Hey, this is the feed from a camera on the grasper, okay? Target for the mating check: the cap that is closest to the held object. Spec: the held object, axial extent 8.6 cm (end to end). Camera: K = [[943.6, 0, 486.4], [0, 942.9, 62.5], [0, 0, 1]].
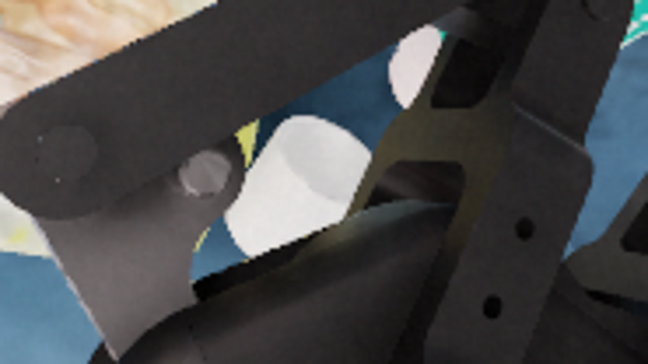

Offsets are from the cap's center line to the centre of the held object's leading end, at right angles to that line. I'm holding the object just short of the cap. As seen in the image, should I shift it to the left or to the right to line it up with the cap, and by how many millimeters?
To the left, 6.2 mm
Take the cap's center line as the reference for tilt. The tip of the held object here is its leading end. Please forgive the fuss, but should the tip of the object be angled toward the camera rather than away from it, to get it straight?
Yes
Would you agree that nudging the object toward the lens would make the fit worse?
Yes
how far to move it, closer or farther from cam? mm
farther, 3.6 mm
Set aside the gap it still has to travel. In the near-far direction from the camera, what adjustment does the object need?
Move it farther from the camera.
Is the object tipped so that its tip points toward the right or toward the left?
Its tip points toward the left.
